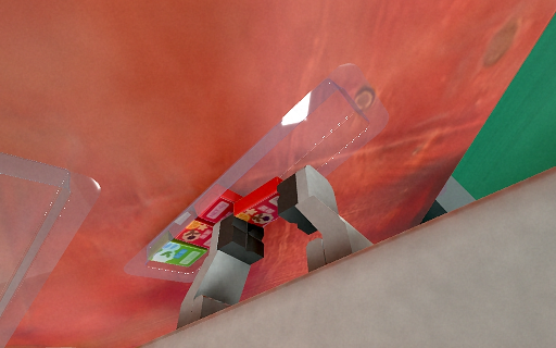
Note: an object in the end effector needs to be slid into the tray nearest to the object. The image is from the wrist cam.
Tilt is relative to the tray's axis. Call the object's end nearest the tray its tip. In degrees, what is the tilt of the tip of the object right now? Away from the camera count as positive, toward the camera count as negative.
-4°
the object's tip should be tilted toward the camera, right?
no
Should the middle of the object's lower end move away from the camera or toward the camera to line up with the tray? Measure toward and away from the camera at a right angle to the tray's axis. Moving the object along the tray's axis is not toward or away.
Away
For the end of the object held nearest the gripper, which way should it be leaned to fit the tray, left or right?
right
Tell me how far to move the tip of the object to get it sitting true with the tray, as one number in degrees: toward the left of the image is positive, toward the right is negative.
12°
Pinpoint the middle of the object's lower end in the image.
x=266, y=196
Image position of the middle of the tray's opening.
x=251, y=199
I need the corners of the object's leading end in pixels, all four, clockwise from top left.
x=232, y=203, x=276, y=174, x=301, y=190, x=258, y=215
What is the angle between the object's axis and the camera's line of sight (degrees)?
56°
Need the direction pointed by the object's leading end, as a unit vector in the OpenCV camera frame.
[-0.14, -0.78, 0.61]
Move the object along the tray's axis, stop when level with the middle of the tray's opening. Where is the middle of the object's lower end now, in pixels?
x=262, y=186
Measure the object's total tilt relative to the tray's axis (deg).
13°
